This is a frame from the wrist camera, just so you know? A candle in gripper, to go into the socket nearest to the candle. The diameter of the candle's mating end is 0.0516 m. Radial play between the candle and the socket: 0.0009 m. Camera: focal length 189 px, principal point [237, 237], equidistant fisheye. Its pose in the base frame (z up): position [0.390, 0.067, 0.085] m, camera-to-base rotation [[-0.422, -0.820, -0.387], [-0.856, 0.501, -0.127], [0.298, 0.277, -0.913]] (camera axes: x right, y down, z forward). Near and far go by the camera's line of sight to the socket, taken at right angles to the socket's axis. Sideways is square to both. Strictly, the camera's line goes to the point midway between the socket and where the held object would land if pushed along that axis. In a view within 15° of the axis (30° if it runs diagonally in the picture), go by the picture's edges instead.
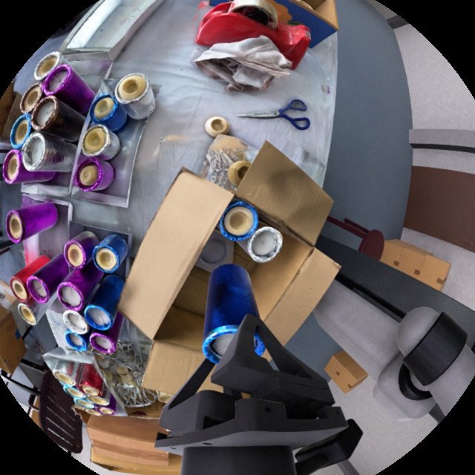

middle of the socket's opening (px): [213, 253]
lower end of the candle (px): [229, 281]
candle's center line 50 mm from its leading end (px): [231, 306]
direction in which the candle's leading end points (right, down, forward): [-0.07, -0.32, 0.95]
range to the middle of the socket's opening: 33.5 cm
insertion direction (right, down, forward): [-0.30, -0.28, 0.91]

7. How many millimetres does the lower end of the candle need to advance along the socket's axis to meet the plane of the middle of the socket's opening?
Hard to tell at this size: roughly 82 to 117 mm. A closer look would help.
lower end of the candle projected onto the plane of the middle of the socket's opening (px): [213, 251]
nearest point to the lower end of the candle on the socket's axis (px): [229, 282]

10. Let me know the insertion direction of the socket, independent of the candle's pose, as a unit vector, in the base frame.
[0.00, 0.00, -1.00]

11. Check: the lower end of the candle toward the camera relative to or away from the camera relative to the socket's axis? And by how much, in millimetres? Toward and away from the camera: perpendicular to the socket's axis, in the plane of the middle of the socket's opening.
toward, 2 mm

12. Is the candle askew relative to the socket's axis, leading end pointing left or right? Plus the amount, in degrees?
right, 12.7 degrees

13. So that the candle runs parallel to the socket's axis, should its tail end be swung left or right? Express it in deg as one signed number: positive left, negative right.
-12.7

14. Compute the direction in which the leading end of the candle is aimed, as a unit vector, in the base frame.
[-0.08, -0.22, -0.97]
